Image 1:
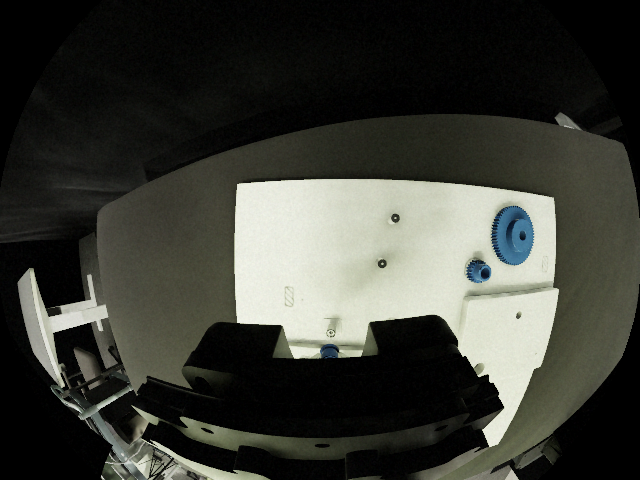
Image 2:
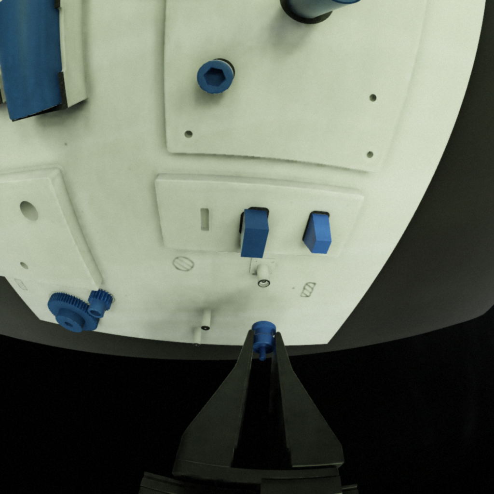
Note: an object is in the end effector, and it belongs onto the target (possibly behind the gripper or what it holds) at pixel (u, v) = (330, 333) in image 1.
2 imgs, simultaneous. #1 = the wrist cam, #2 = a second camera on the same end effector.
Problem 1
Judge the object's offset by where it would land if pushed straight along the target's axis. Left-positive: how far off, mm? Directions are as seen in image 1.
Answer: -2 mm
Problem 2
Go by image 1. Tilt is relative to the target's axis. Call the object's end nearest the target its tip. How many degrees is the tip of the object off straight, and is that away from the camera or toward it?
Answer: 6.9°, toward the camera
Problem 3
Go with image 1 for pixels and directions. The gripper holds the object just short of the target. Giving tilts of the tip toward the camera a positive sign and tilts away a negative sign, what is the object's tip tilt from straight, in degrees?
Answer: +6.9°
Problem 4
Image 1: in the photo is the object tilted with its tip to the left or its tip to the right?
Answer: left
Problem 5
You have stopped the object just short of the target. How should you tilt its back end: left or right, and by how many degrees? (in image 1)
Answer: Left, 7.8°
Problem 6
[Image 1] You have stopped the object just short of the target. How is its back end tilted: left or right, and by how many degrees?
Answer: Right, 7.8°
